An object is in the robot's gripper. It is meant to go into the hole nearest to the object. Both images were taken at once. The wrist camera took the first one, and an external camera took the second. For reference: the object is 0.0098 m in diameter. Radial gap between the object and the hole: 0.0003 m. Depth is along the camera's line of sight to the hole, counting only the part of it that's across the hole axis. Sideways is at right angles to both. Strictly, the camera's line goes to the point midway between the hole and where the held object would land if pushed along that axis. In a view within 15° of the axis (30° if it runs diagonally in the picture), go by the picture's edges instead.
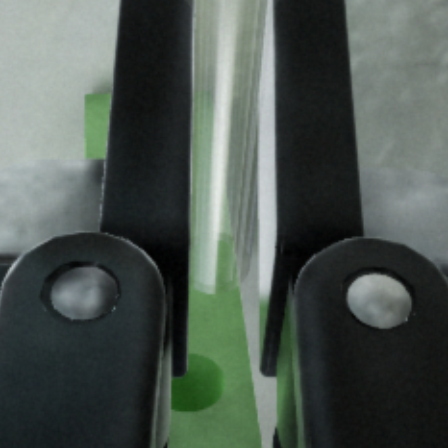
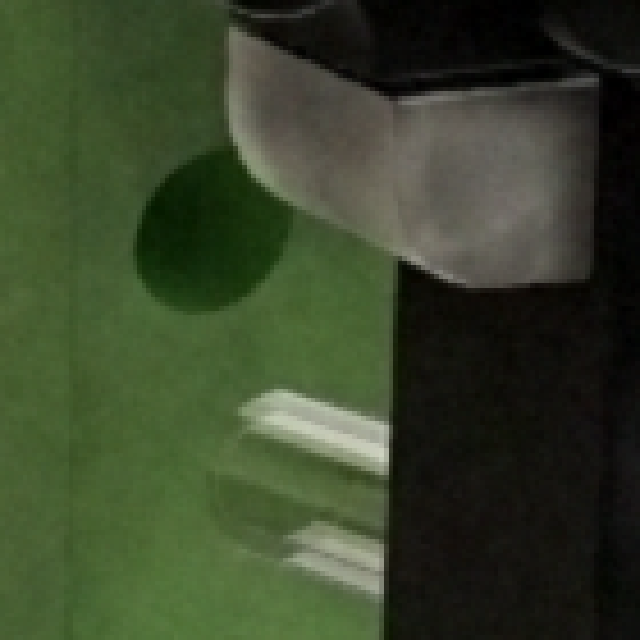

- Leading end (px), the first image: (213, 262)
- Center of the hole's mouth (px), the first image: (187, 382)
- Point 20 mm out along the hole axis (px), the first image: (189, 278)
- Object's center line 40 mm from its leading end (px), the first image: (225, 67)
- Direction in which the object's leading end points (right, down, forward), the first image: [-0.04, 0.56, 0.83]
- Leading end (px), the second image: (280, 473)
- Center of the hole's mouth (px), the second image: (213, 231)
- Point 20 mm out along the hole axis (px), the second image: (385, 374)
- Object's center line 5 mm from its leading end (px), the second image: (324, 489)
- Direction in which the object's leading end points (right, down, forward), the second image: [-0.49, -0.22, 0.84]
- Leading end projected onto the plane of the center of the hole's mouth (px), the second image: (153, 363)
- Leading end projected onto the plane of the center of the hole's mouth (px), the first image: (210, 339)

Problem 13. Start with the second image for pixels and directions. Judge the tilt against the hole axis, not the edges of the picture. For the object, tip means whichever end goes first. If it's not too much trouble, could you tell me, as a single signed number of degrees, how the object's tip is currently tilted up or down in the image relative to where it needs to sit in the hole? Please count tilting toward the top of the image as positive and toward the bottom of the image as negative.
-11°

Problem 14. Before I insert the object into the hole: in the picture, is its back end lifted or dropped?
Lifted

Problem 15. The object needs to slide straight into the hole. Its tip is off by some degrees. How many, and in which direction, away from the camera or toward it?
11 degrees, away from the camera.
